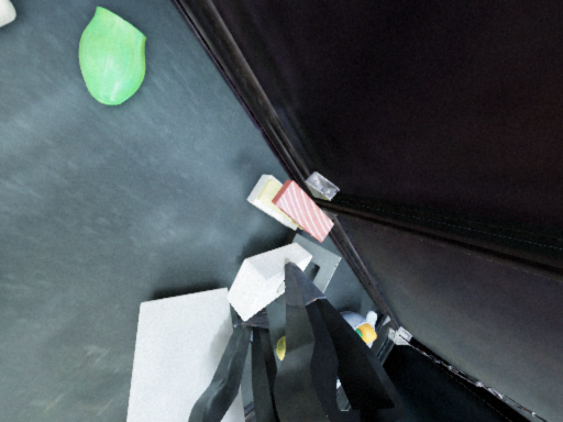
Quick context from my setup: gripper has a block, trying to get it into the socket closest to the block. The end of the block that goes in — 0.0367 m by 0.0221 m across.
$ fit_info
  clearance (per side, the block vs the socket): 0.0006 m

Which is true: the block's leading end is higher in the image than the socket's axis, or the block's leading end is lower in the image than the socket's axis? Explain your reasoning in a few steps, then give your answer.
Leading end at (295, 262), socket at (301, 277)
Gap along the axis ≈ 10.4 mm
Pushed straight in, it lands at (298, 262)
Its miss has a component of 14.5 px toward the top of the picture
Scale that way ≈ 1.02 px/mm
Offset = 14.5 / 1.02 = 14.2 mm
Answer: higher

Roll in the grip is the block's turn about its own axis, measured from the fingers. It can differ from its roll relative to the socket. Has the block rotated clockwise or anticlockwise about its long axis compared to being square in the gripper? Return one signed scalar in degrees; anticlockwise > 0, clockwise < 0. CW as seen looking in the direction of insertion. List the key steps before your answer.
Across its leading end, its midline runs from (287, 255) to (304, 270)
Square in the fingers, that would run from (289, 253) to (301, 272)
So it's rolled about 19° anticlockwise
Answer: 19

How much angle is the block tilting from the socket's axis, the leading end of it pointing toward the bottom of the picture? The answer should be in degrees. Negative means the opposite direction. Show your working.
Leading end at (295, 262)
50 mm back along its center line: (264, 279)
If it were straight, that would be at (278, 264)
The difference has a component of 16.4 px toward the bottom of the picture
At about 1.42 px/mm, that's 16.4 / 1.42 = 11.5 mm
Its tail end leans asin(11.5 / 50) = 13° that way, so its leading end points toward the top of the picture
Answer: -13

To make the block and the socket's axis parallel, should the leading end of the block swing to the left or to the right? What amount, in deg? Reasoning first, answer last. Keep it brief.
Leading end at (295, 262)
50 mm back along its center line: (264, 279)
If it were straight, that would be at (278, 264)
The difference has a component of 15.7 px to the left
At about 1.24 px/mm, that's 15.7 / 1.24 = 12.7 mm
Its tail end leans asin(12.7 / 50) = 15° that way, so its leading end points to the right
Answer: left, 15 deg

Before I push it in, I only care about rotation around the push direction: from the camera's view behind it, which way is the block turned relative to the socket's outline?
Clockwise

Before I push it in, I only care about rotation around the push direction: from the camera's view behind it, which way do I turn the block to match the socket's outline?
Counterclockwise

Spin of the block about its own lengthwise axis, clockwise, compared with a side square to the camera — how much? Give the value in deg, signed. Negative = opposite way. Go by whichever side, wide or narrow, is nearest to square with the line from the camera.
-26
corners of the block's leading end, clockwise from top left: (295, 241), (313, 255), (295, 284), (279, 269)
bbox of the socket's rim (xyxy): [283, 254, 320, 301]
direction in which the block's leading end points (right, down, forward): [0.54, -0.01, 0.84]
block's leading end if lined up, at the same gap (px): (299, 278)
